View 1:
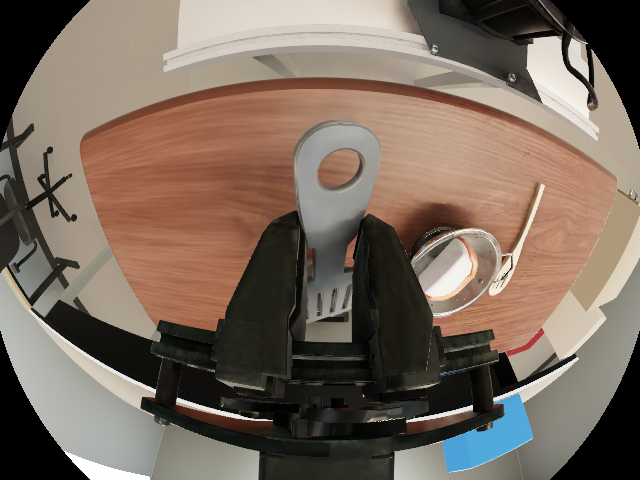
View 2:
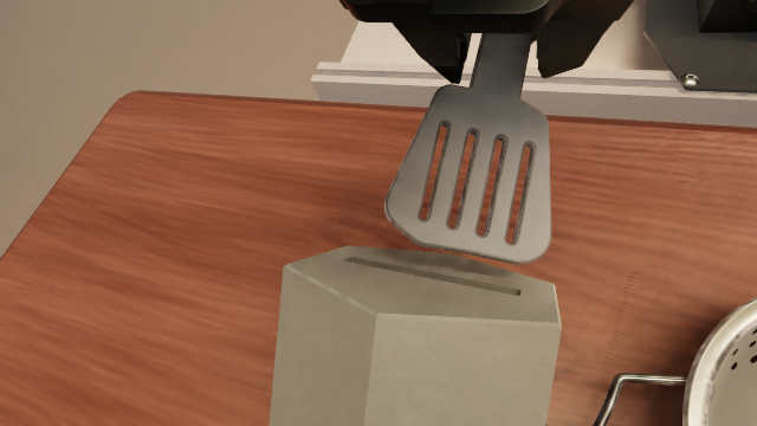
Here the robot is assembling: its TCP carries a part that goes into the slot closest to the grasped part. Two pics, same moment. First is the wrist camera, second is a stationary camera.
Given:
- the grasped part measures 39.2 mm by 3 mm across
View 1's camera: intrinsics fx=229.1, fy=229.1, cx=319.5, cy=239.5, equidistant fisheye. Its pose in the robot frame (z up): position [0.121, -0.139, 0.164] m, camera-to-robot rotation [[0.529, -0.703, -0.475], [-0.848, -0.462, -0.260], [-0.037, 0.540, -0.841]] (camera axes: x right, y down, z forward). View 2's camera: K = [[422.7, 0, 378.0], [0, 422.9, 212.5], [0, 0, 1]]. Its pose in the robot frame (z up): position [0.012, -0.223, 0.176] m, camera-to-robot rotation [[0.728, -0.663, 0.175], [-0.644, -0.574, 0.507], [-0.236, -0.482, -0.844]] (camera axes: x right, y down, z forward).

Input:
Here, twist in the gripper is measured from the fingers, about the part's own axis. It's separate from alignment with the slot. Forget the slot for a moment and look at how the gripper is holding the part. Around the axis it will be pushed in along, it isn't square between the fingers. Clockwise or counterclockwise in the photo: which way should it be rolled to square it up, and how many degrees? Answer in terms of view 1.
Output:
clockwise, 20 degrees
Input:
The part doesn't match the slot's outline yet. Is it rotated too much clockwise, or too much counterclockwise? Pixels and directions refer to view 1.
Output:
It's rotated too much counterclockwise.
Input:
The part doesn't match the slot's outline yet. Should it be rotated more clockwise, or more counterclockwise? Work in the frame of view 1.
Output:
It should be rotated more clockwise.
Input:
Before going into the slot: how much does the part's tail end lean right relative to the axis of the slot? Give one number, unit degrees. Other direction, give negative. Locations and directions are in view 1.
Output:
2
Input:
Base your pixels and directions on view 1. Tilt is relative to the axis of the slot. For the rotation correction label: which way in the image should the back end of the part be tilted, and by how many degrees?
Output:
Left, 2°
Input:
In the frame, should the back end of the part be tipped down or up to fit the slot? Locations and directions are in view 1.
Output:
down
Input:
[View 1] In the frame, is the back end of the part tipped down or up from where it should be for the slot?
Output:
up
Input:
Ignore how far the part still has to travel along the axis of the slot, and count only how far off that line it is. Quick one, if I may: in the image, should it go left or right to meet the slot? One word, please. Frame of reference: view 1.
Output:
left
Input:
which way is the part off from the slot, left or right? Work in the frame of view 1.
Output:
right
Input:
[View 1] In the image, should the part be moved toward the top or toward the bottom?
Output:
Top
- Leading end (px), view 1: (324, 316)
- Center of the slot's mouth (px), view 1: (311, 316)
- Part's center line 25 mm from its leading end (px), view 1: (326, 293)
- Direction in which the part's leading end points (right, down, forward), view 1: [-0.03, 0.69, 0.72]
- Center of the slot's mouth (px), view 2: (427, 274)
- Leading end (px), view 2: (460, 255)
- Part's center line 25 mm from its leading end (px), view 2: (482, 154)
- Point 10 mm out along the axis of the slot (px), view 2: (432, 232)
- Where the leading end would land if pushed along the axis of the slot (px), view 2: (456, 280)
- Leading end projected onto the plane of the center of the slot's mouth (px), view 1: (324, 317)
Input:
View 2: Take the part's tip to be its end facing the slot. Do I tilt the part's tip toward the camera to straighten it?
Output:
No.
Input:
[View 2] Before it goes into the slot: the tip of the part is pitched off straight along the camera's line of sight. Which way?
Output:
Toward the lens
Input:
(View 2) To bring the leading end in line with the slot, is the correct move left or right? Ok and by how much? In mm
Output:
6.9 mm left
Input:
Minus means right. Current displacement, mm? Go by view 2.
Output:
-6.9 mm
